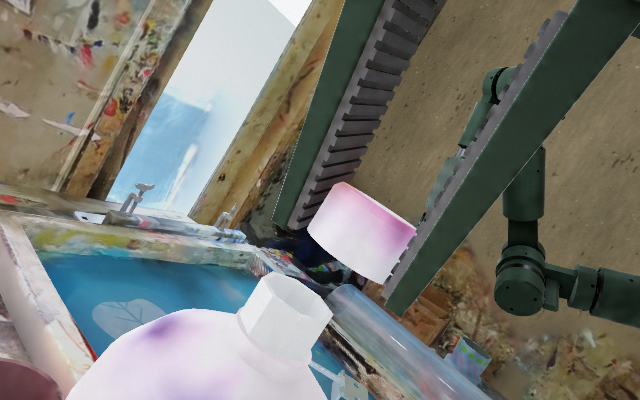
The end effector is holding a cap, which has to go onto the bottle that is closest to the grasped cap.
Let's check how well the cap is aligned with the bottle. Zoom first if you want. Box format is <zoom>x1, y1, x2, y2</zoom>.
<zoom>200, 150, 420, 370</zoom>
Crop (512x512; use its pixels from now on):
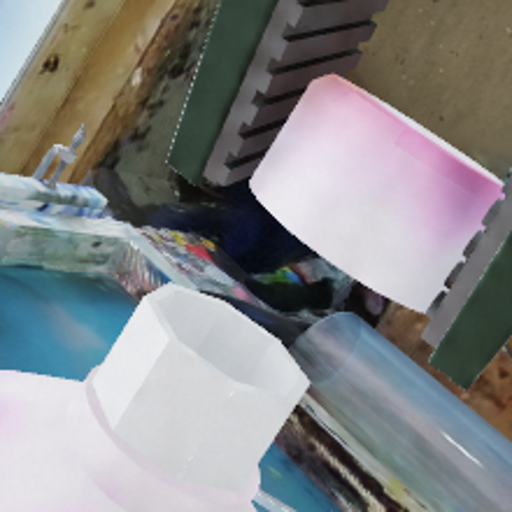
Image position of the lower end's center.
(345, 242)
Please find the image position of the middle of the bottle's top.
(229, 340)
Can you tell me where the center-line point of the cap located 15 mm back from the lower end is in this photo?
(415, 136)
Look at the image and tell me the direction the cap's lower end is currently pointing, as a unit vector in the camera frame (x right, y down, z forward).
[-0.53, 0.84, 0.12]
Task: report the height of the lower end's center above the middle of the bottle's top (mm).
16.7 mm
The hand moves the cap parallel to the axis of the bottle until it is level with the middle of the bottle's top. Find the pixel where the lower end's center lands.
(271, 357)
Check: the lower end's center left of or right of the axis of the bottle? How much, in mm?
Right, 5.3 mm
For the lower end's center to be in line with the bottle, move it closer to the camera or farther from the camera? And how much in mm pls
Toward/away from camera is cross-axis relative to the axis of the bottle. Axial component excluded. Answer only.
Closer, 3.4 mm
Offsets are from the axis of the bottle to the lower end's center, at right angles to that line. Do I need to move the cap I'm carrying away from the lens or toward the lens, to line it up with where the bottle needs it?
I need to move it toward the lens.
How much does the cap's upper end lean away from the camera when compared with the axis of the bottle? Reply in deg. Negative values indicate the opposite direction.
0
